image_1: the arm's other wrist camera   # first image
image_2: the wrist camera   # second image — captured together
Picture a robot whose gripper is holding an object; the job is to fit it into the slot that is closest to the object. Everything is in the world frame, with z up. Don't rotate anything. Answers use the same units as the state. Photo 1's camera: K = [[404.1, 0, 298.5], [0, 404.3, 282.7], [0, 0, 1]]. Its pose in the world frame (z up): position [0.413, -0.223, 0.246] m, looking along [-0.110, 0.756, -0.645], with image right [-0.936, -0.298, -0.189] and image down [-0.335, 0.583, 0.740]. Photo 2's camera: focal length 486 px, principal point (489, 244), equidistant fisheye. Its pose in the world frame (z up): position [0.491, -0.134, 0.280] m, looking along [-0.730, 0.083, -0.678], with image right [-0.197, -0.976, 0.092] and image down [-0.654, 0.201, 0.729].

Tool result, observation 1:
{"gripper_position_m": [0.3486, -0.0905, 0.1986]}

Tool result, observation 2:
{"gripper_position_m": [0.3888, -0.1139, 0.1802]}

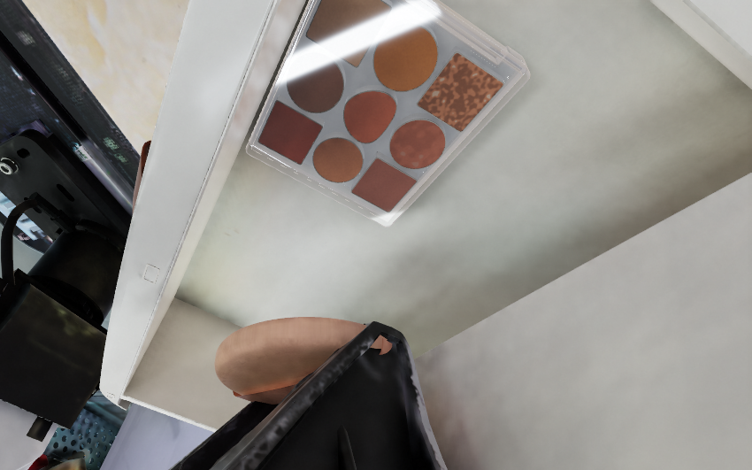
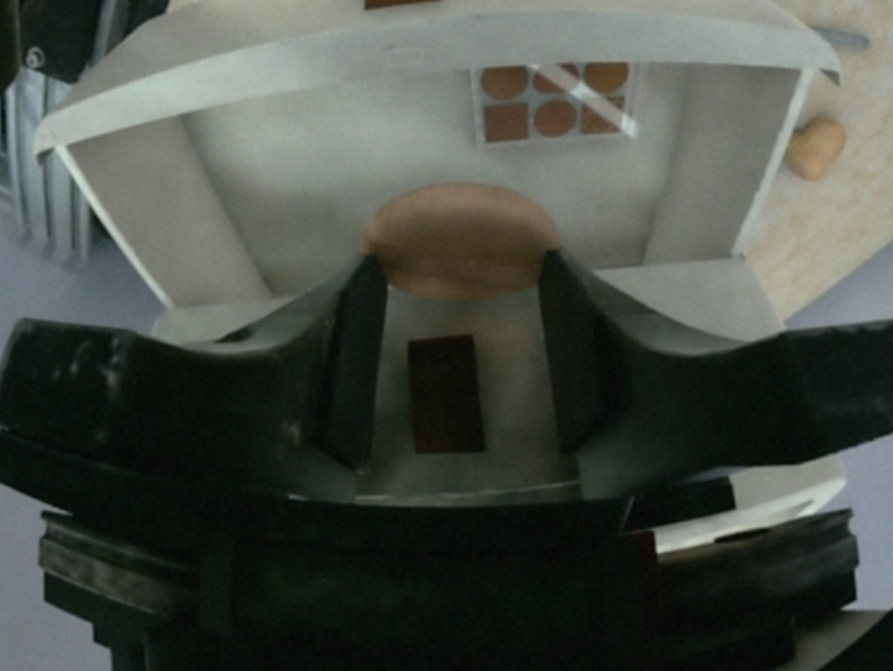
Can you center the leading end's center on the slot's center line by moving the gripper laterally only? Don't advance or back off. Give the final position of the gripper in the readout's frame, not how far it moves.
[0.3975, -0.1058, 0.1802]
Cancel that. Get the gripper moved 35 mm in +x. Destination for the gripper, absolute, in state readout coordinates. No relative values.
[0.4238, -0.1139, 0.1802]
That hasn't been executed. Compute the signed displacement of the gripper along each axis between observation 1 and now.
[0.0402, -0.0234, -0.0184]
